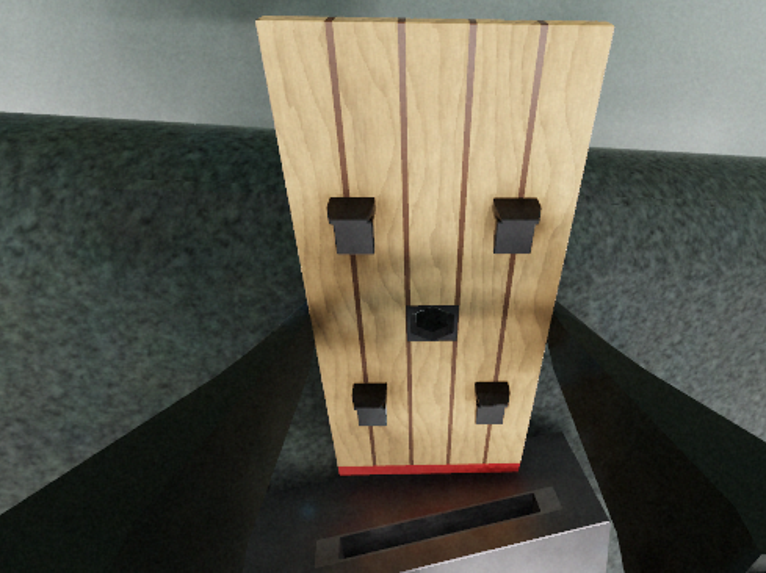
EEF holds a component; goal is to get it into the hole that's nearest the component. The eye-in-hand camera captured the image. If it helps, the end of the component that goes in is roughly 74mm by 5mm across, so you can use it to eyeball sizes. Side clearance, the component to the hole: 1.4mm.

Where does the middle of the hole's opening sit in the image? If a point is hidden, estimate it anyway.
(441, 524)
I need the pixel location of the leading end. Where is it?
(429, 467)
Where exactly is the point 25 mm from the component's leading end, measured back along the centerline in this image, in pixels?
(430, 433)
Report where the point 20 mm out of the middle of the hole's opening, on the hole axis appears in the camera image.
(437, 487)
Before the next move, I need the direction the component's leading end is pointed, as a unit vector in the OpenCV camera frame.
[-0.02, 0.85, 0.52]
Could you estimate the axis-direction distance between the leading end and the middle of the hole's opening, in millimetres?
5.7
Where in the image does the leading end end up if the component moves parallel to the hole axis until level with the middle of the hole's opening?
(430, 477)
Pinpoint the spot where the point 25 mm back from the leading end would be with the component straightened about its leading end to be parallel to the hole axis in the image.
(424, 421)
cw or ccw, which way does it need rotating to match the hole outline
ccw
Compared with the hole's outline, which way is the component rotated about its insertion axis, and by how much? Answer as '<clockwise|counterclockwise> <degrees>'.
clockwise 9
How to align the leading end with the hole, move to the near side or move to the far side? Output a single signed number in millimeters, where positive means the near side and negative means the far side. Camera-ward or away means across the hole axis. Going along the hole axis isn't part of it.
19.7
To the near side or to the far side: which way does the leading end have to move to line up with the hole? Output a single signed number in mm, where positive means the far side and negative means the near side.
-19.7
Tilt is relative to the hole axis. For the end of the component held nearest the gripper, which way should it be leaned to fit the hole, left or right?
left
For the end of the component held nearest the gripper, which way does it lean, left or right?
right
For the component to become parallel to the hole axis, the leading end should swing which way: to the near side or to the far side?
near side
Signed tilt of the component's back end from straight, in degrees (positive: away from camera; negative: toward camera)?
-12°
